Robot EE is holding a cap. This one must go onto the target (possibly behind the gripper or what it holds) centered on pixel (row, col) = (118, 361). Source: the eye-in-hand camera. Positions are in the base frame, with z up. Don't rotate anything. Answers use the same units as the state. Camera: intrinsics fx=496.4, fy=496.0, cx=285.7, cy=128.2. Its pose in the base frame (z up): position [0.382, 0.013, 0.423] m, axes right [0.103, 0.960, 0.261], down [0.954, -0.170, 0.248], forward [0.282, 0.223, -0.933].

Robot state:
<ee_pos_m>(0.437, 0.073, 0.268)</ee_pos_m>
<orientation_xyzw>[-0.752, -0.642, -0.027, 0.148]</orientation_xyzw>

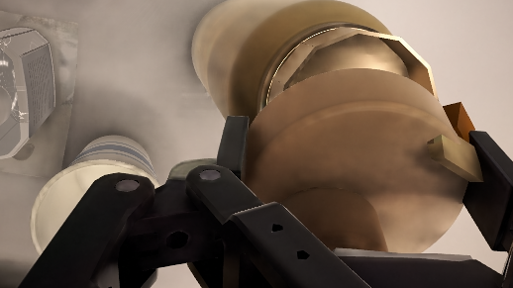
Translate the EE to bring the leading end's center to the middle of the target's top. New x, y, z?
(0.426, 0.086, 0.254)
